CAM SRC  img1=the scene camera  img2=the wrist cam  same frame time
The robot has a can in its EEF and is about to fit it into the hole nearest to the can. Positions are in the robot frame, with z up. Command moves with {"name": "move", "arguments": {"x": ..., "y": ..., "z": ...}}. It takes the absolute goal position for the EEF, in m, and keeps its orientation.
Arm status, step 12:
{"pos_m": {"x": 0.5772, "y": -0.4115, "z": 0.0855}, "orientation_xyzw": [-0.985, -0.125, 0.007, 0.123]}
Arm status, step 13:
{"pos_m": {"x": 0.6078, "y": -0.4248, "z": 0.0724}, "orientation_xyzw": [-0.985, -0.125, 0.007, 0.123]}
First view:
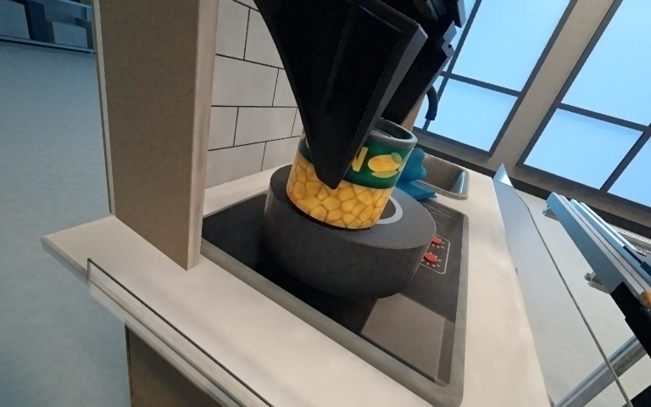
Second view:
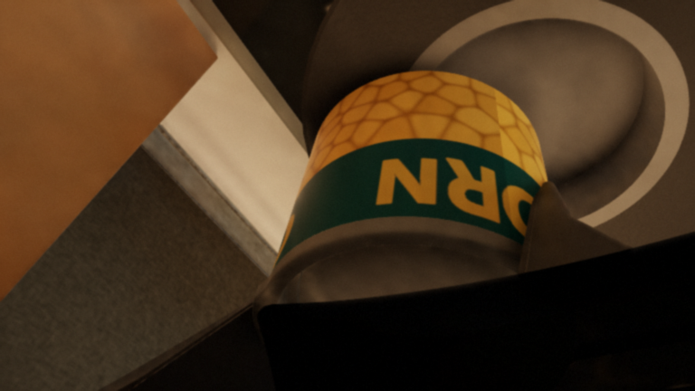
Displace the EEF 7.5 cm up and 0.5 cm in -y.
{"name": "move", "arguments": {"x": 0.6078, "y": -0.4298, "z": 0.1474}}
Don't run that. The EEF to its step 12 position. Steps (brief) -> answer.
Now at {"x": 0.6078, "y": -0.4248, "z": 0.0724}
Move by {"x": -0.0306, "y": 0.0133, "z": 0.0131}
x: 0.6078 - 0.0306 = 0.5772
y: -0.4248 + 0.0133 = -0.4115
z: 0.0724 + 0.0131 = 0.0855
Answer: {"name": "move", "arguments": {"x": 0.5772, "y": -0.4115, "z": 0.0855}}
